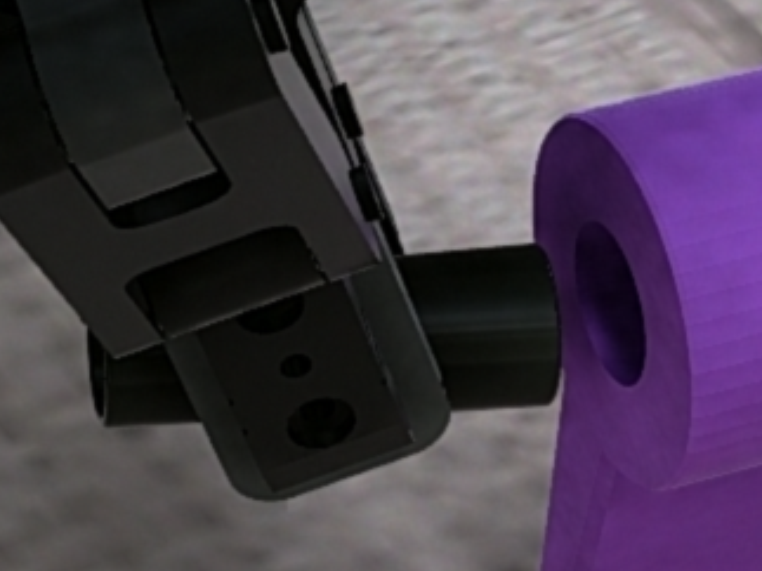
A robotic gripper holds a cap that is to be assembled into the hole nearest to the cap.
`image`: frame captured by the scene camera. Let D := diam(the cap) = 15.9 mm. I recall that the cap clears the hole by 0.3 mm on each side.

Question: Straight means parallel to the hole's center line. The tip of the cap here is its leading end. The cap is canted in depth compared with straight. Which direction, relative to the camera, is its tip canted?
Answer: Toward the camera

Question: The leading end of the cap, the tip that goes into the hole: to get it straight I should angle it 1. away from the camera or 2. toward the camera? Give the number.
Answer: 1

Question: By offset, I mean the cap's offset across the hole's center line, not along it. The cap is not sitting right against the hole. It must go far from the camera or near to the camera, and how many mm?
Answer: Near to the camera, by 4.1 mm.

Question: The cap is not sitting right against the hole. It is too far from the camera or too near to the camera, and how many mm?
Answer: Too far from the camera, by 4.1 mm.

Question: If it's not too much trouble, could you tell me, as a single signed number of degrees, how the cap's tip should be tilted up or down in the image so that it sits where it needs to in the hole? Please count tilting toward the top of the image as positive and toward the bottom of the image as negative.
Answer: +10°
